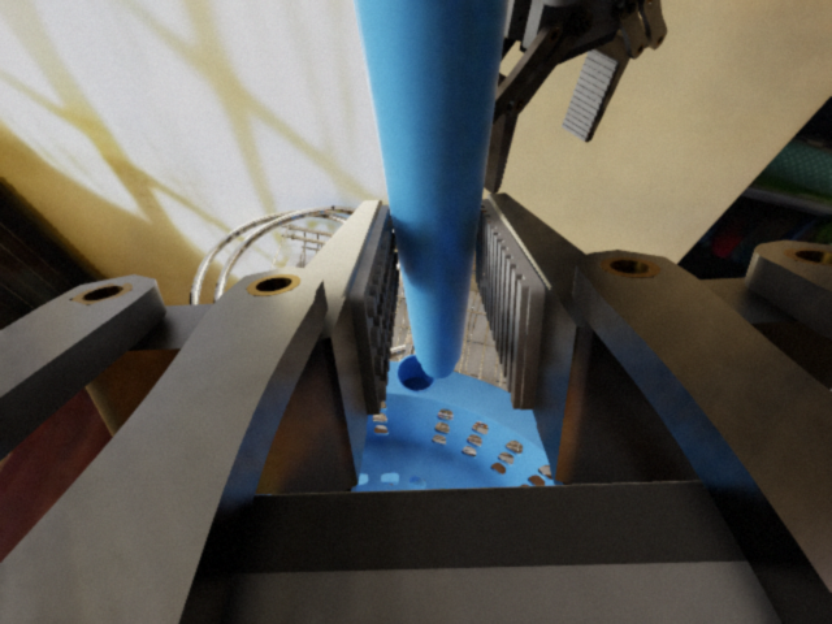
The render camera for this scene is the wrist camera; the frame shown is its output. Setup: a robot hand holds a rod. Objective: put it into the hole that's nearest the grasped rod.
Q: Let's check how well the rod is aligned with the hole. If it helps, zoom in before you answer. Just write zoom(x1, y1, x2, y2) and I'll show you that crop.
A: zoom(370, 260, 500, 390)
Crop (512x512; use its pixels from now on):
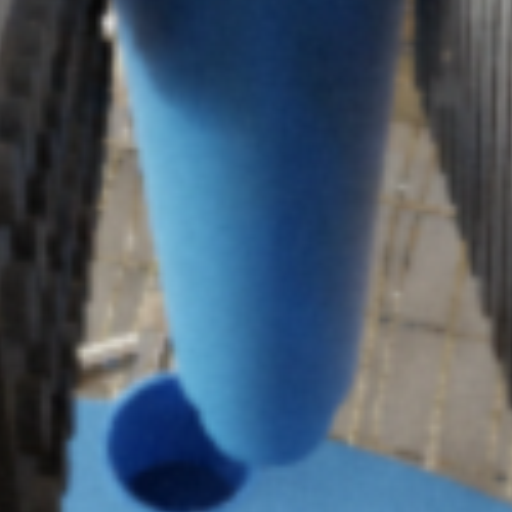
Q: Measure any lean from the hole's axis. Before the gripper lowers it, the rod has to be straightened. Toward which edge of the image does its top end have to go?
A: Right
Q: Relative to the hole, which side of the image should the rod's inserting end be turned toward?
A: Left
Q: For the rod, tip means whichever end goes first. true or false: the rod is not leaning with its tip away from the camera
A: false
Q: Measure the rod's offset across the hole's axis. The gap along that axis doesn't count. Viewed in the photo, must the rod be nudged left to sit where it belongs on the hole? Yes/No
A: Yes
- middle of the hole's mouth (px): (182, 445)
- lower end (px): (267, 402)
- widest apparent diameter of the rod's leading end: 137 px
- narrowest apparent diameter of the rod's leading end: 130 px
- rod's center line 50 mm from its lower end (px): (264, 241)
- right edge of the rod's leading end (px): (336, 408)
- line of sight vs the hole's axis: 25 degrees
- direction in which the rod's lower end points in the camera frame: [0.06, 0.43, 0.90]
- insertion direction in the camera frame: [-0.02, 0.55, 0.84]
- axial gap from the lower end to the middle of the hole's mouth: 13.1 mm
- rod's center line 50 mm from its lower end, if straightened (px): (302, 181)
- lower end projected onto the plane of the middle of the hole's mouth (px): (261, 446)
